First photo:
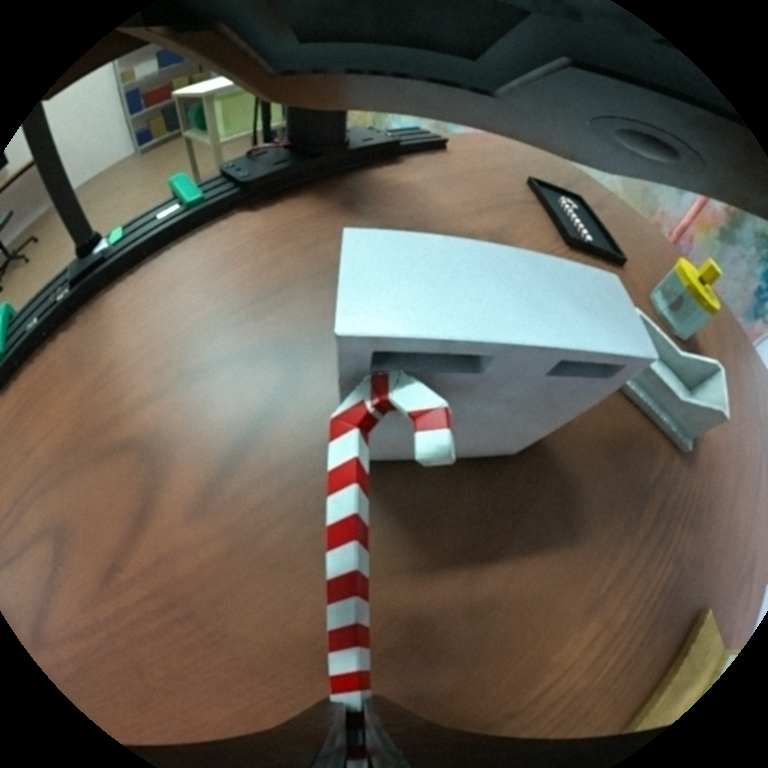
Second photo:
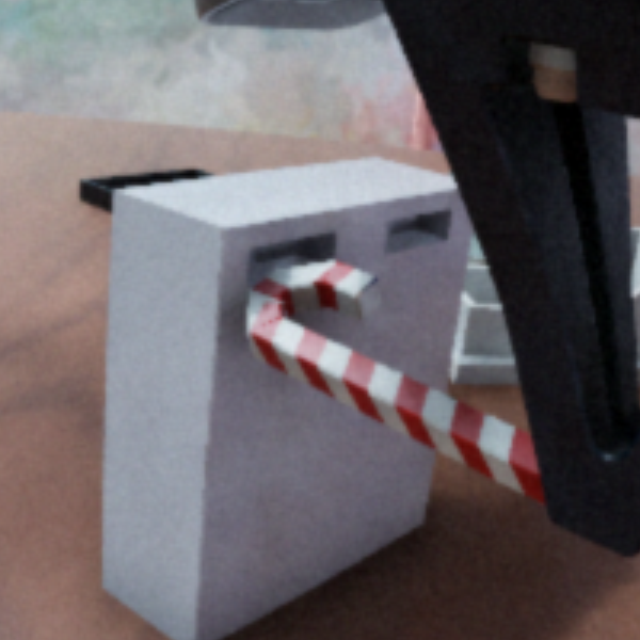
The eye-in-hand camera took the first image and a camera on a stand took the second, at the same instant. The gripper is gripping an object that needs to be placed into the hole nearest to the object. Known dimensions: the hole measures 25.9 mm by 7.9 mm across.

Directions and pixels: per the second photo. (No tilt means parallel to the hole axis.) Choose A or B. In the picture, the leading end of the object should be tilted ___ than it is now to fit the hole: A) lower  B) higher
A
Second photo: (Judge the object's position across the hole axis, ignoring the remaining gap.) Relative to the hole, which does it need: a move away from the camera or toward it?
away
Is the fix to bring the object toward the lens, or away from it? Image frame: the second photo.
Away from the lens, 6 mm.
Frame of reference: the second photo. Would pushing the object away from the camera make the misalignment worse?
No
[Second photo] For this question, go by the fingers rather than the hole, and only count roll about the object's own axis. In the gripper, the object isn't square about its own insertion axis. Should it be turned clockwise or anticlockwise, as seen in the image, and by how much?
clockwise, 25°
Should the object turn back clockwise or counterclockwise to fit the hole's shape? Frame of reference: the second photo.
clockwise
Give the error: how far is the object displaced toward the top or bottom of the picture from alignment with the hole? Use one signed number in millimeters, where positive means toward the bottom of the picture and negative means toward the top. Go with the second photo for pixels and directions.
+8 mm
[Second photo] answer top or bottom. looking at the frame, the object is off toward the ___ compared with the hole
bottom
